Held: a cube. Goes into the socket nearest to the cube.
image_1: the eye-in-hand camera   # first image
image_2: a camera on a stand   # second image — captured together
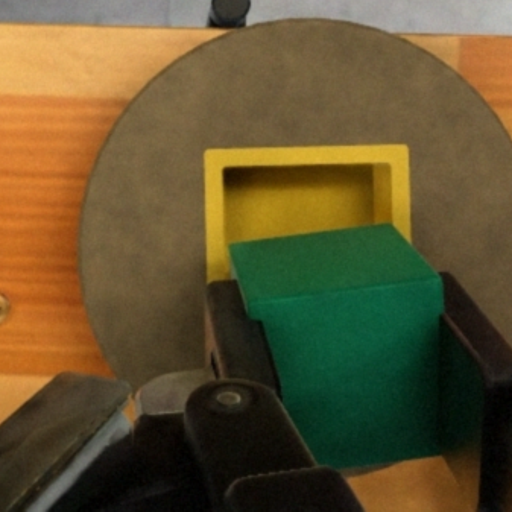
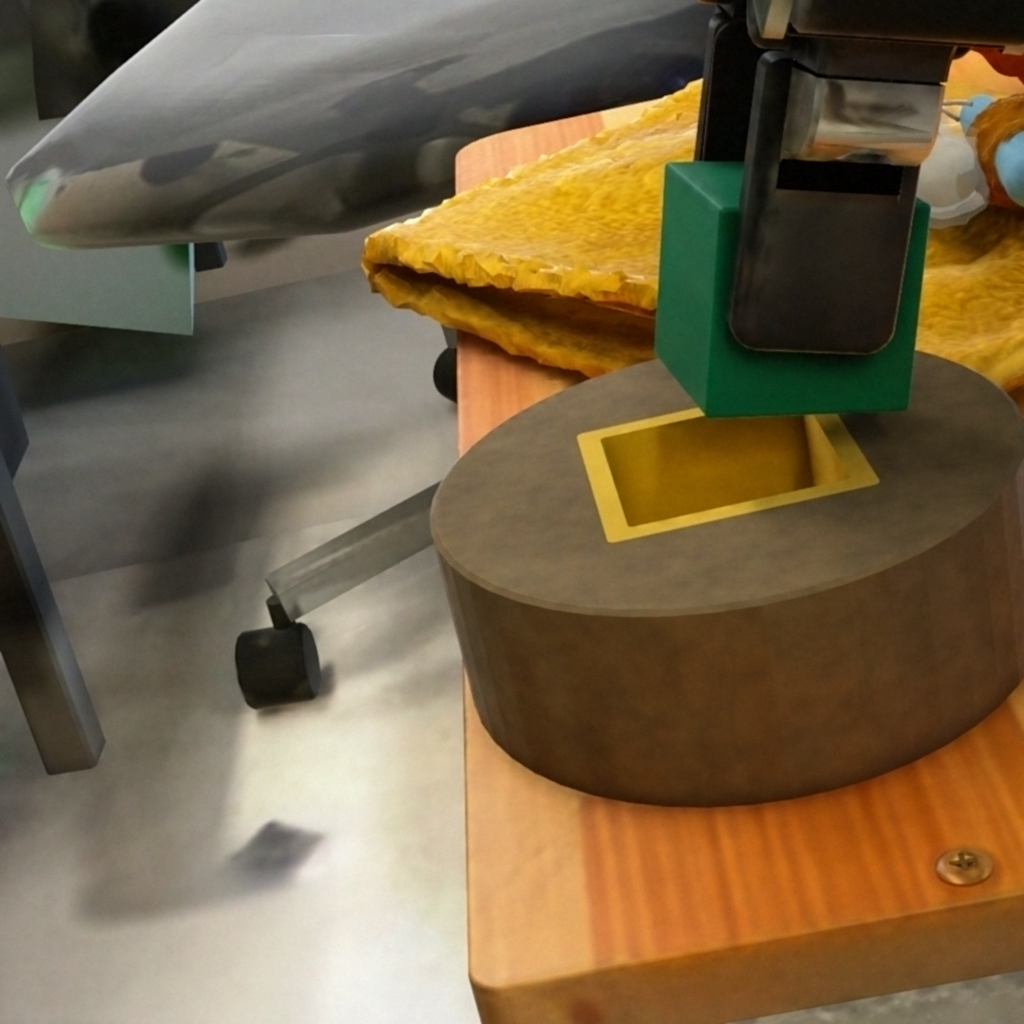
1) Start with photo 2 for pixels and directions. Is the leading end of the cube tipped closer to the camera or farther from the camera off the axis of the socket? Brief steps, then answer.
If it were straight, the cube would be seen about 67° from end-on
It's seen about 72° from end-on
Its back end leans 72 - 67 = 5° farther from the camera, so its leading end points closer to the camera
Answer: closer
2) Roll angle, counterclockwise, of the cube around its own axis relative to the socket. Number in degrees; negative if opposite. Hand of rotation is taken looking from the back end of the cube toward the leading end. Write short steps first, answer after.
Across its leading end, its midline runs from (678, 385) to (872, 378)
Matched to the socket, that would run from (676, 382) to (875, 381)
So it's rolled about 6° counterclockwise
Answer: +6
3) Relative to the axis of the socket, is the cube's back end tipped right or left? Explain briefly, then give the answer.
Leading end at (776, 382)
10 mm back along its center line: (781, 315)
If it were straight, that would be at (766, 318)
The difference has a component of 15.6 px right
At about 7.13 px/mm, that's 15.6 / 7.13 = 2.2 mm
Its back end leans asin(2.2 / 10) = 13° that way, so its leading end points left
Answer: right
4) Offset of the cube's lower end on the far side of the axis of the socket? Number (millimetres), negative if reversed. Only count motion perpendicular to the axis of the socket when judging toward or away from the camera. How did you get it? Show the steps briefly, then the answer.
Leading end at (776, 382), socket at (718, 457)
Gap along the axis ≈ 9.8 mm
Pushed straight in, it lands at (785, 443)
Its miss has a component of 3.5 px farther from the camera
Scale that way ≈ 2.92 px/mm
Offset = 3.5 / 2.92 = 1.2 mm
Answer: +1.2
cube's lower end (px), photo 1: (316, 309)
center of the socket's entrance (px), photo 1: (308, 249)
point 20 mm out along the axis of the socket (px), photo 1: (324, 259)
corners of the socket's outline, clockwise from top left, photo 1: (222, 166), (391, 162), (395, 331), (226, 335)
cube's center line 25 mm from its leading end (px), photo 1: (347, 369)
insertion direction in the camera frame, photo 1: [0.00, 0.01, 1.00]
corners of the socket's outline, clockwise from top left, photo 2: (599, 438), (800, 393), (851, 478), (628, 527)
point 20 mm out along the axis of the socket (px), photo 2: (697, 331)
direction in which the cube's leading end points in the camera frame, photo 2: [-0.02, 0.92, 0.39]
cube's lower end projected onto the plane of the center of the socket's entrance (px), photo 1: (309, 302)
